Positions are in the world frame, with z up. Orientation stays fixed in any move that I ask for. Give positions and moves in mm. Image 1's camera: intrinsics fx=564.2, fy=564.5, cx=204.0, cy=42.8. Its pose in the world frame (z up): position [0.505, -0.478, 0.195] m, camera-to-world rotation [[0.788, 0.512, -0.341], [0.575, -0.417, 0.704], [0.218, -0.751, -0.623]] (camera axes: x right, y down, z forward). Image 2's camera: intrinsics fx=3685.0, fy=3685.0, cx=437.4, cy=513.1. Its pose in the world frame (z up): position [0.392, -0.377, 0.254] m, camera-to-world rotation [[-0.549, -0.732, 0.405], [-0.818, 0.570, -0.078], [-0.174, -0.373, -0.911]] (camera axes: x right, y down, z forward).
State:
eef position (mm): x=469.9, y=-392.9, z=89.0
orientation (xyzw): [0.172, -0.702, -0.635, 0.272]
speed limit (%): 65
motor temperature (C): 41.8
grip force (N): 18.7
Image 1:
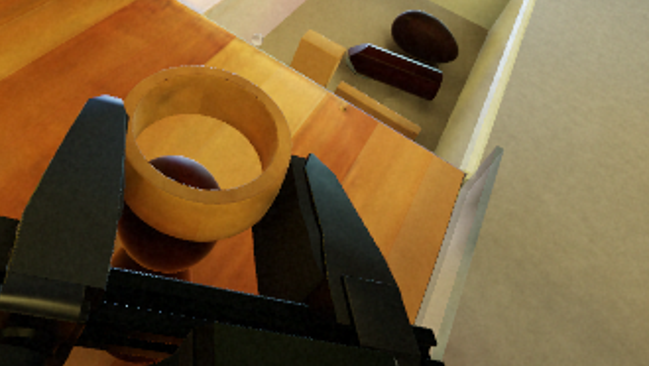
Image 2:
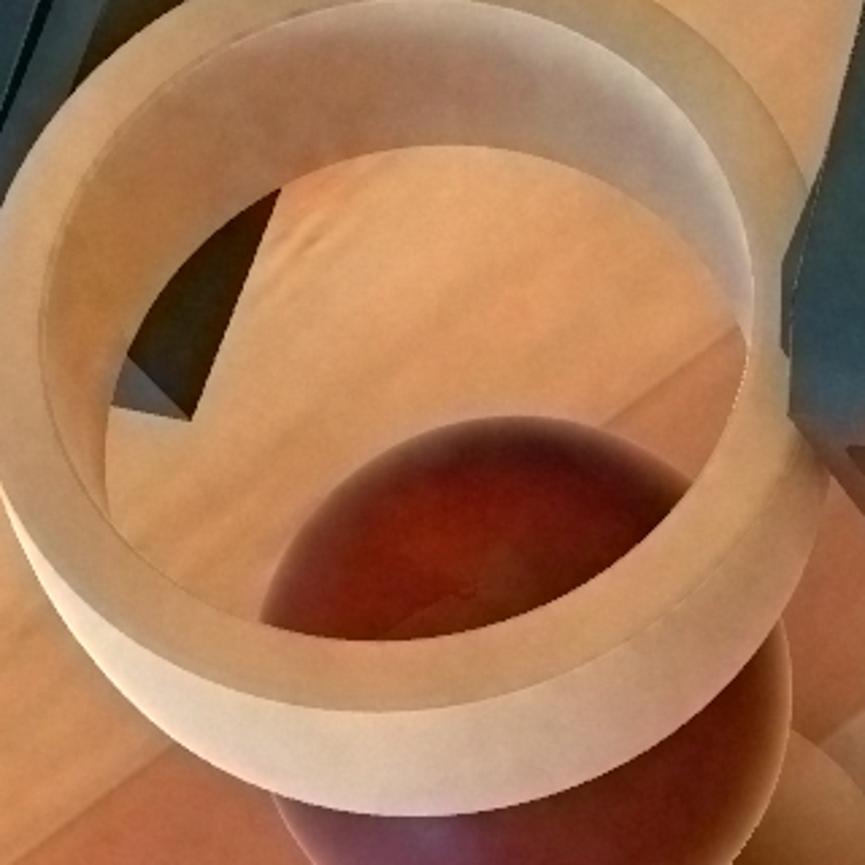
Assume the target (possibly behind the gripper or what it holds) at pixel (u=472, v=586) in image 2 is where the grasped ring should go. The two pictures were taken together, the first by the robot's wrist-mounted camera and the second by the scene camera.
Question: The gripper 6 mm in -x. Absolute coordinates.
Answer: x=463.9, y=-392.9, z=89.0

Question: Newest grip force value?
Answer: 18.7 N

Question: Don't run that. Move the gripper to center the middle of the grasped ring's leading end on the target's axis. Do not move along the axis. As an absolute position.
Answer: x=466.2, y=-390.9, z=89.0
